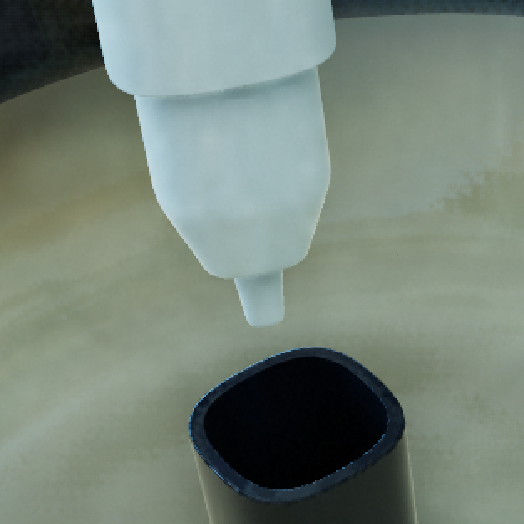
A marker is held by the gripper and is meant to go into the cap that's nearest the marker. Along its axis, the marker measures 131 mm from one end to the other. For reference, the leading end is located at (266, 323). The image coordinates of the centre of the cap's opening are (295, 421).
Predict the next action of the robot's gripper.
Tilt the marker's rear end 12.0 degrees nearer to the camera, pivoting on its leading end. Shift the marker 4 mm nearer to the camera. Then guide it straight in.
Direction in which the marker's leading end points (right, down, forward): [0.11, 0.83, 0.55]
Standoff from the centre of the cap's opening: 8 mm
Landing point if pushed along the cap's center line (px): (278, 392)
